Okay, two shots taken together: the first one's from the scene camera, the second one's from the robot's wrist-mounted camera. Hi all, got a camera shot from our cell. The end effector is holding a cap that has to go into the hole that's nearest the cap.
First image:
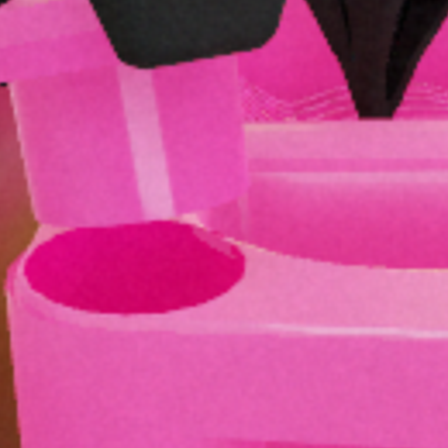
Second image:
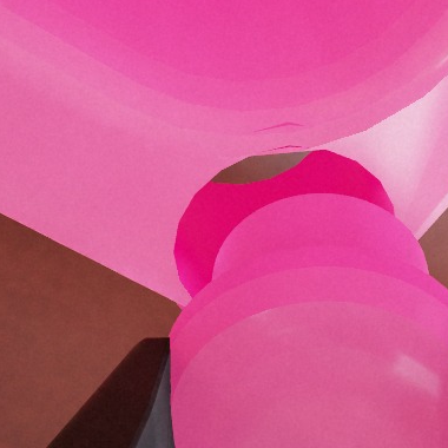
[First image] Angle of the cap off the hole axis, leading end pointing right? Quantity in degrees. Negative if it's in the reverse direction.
7
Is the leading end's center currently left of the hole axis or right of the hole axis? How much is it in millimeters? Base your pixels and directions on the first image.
Right, 1.0 mm
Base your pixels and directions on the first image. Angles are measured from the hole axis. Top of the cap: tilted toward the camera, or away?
Away
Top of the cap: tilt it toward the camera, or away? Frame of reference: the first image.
Toward
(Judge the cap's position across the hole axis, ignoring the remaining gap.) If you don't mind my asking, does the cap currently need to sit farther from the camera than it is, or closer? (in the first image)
farther
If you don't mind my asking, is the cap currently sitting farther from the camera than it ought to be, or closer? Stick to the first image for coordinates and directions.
closer
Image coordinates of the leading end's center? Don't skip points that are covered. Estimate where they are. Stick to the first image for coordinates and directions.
(140, 199)
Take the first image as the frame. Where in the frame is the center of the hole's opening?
(133, 262)
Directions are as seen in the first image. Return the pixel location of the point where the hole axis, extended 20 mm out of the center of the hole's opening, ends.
(126, 78)
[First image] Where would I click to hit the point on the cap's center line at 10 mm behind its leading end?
(125, 102)
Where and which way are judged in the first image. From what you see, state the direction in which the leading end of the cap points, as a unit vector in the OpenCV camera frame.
[0.16, 0.98, 0.14]
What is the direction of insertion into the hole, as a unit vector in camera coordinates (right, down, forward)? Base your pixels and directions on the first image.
[0.06, 0.95, 0.29]
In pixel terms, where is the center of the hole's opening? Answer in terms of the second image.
(286, 241)
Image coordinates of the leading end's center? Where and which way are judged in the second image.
(320, 283)
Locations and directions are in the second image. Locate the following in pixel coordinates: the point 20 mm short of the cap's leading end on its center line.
(324, 423)
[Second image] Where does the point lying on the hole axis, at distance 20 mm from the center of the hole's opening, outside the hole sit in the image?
(325, 362)
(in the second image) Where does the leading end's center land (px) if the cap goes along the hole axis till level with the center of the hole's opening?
(305, 240)
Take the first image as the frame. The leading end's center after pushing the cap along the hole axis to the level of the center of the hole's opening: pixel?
(143, 269)
